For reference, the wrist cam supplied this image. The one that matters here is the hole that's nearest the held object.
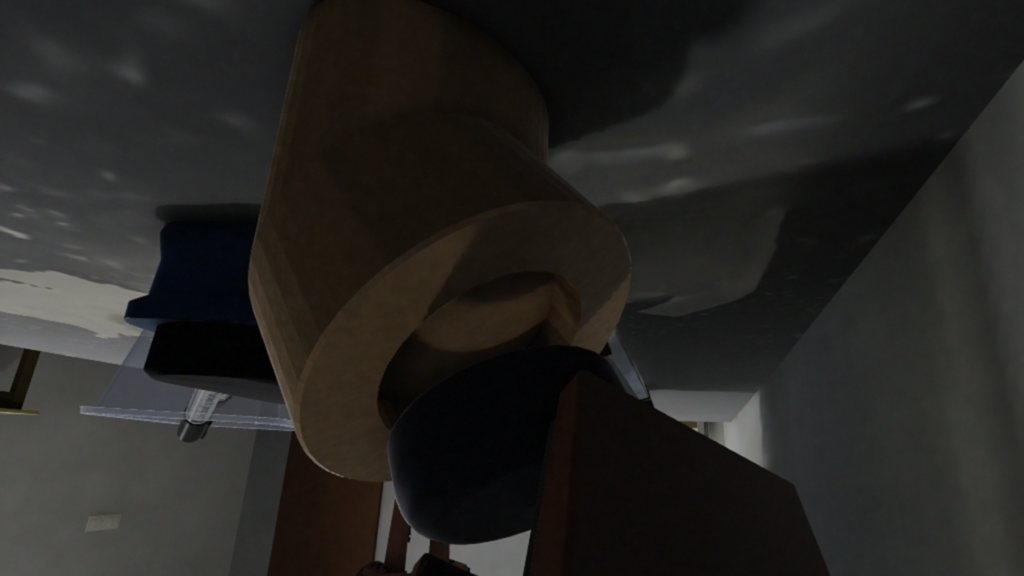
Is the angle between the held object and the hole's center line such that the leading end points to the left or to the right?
Right

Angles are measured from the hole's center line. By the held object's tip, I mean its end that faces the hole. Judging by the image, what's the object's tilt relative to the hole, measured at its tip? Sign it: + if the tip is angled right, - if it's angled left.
12°
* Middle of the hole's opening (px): (488, 362)
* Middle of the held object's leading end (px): (505, 417)
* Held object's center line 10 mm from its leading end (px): (529, 482)
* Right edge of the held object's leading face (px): (612, 367)
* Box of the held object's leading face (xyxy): [386, 341, 613, 477]
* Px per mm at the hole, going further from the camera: 3.4
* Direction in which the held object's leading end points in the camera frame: [-0.33, -0.71, 0.63]
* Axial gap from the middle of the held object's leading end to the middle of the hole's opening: 9 mm
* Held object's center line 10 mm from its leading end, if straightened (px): (543, 474)
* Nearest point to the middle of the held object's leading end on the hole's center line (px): (518, 406)
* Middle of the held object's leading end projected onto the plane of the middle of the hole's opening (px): (475, 372)
